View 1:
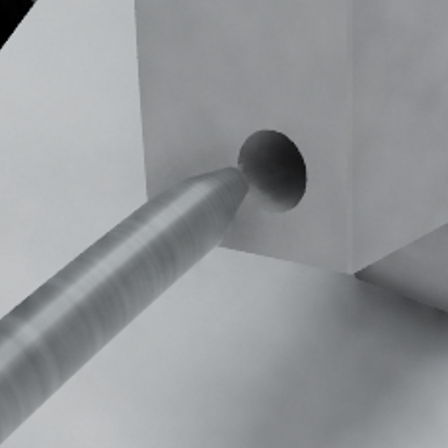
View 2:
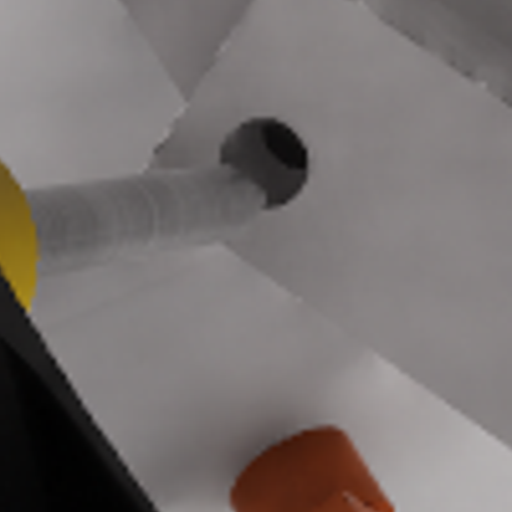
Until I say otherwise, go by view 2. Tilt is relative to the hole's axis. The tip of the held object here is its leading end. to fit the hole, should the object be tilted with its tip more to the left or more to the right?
left
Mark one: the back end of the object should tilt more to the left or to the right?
right
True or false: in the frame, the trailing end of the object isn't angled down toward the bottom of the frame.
True
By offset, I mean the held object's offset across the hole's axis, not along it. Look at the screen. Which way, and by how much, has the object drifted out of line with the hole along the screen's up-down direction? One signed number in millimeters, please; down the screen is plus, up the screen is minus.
+1.9 mm
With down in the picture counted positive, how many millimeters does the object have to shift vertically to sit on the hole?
-1.9 mm
